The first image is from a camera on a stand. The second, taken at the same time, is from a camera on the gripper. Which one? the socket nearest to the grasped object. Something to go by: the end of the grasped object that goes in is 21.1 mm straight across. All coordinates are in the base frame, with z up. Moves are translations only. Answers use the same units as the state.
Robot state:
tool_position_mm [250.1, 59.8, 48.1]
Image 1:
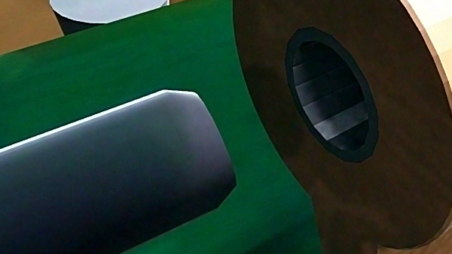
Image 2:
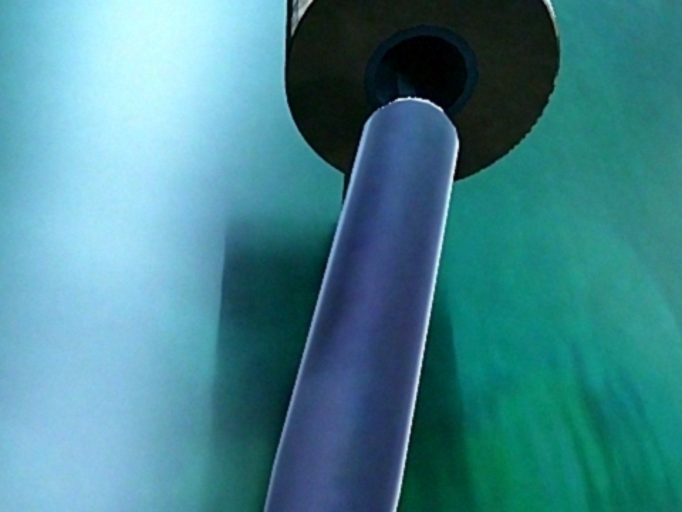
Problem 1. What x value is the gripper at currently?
250.1
